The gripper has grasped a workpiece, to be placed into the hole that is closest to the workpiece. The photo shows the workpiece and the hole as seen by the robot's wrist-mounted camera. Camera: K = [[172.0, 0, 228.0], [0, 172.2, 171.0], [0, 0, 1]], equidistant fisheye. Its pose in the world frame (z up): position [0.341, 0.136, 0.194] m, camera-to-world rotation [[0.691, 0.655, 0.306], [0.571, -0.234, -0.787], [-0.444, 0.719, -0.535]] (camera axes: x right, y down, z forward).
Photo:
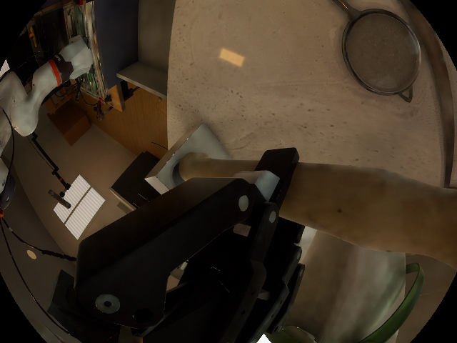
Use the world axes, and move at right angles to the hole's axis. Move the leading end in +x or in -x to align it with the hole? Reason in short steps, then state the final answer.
Move down in the image ≈ 9.2 mm, along [0.79, -0.15, 0.60]
Move away from the camera ≈ -7.7 mm, along [0.59, -0.12, -0.80]
x: 9.2 × 0.79 + -7.7 × 0.59 = 2.7 mm
Answer: +x
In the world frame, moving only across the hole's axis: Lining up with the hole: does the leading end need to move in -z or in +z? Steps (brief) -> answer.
Move down in the image ≈ 9.2 mm, along [0.79, -0.15, 0.60]
Move away from the camera ≈ -7.7 mm, along [0.59, -0.12, -0.80]
z: 9.2 × 0.6 + -7.7 × -0.8 = 11.7 mm
Answer: +z
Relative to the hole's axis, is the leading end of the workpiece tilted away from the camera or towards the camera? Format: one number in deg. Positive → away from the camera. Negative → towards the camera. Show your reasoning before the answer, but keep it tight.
Leading end at (192, 167)
50 mm back along its center line: (213, 172)
If it were straight, that would be at (218, 161)
The difference has a component of 6.2 px towards the camera
At about 0.75 px/mm, that's 6.2 / 0.75 = 8.3 mm
Its tail end leans asin(8.3 / 50) = 10° that way, so its leading end points away from the camera
Answer: +10
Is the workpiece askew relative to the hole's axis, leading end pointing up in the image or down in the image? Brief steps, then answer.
Leading end at (192, 167)
50 mm back along its center line: (213, 172)
If it were straight, that would be at (218, 161)
The difference has a component of 9.5 px down in the image
At about 0.99 px/mm, that's 9.5 / 0.99 = 9.6 mm
Its tail end leans asin(9.6 / 50) = 11° that way, so its leading end points up in the image
Answer: up
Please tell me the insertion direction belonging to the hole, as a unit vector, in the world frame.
[-0.19, -0.98, 0.00]
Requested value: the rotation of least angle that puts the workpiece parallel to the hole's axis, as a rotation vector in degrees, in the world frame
[-14, 3, 3]
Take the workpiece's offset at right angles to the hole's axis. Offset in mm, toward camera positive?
-7.7 mm
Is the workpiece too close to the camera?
No.
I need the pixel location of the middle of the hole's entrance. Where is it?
(186, 175)
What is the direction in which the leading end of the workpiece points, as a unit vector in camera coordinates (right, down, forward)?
[-0.59, -0.12, 0.80]
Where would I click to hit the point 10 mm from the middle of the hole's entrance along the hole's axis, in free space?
(190, 175)
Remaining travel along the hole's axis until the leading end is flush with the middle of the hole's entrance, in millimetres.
5.8 mm
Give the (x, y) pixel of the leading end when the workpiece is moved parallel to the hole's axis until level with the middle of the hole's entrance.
(190, 167)
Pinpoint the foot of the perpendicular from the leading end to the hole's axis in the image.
(188, 175)
